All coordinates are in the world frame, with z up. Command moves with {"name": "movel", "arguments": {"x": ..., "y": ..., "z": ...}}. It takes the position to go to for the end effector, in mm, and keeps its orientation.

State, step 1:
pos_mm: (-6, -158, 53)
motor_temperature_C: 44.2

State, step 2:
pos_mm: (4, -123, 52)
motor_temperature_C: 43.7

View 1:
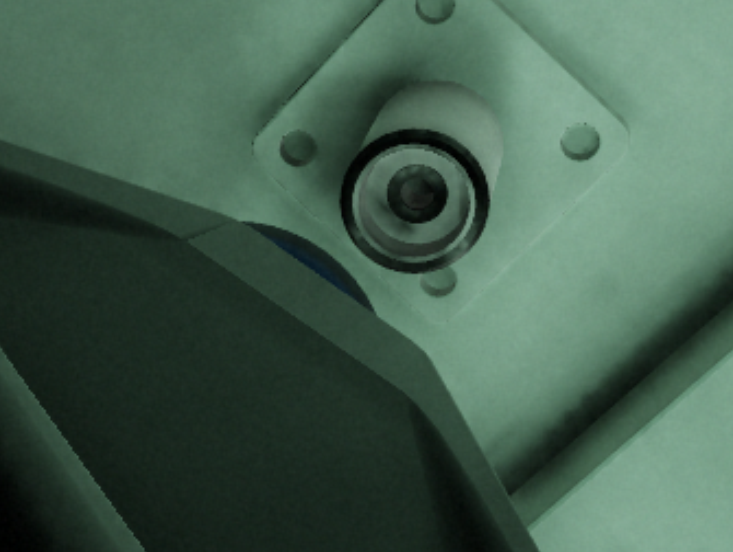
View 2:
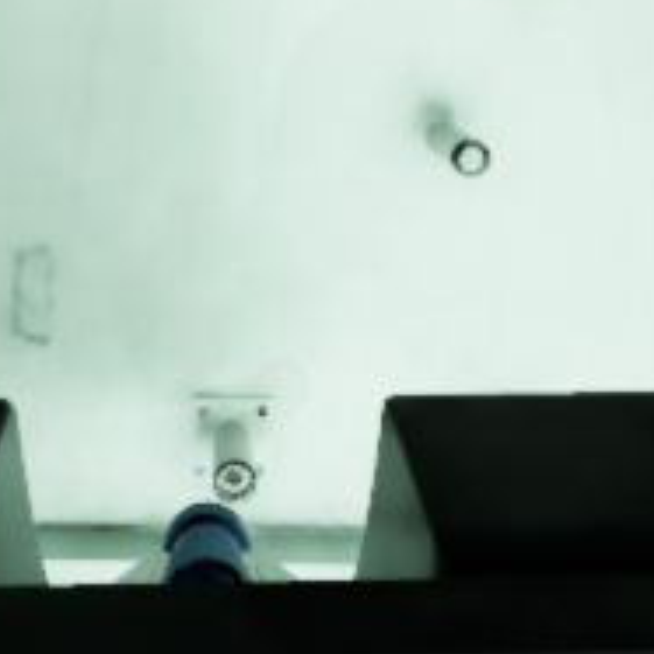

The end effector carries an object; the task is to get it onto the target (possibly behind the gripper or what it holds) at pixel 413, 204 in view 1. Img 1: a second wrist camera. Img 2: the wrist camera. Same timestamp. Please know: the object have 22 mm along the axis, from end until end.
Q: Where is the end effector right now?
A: (4, -123, 52)
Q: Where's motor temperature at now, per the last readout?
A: 43.7 C
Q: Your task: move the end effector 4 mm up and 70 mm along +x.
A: {"name": "movel", "arguments": {"x": 74, "y": -123, "z": 56}}
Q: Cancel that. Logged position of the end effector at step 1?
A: (-6, -158, 53)
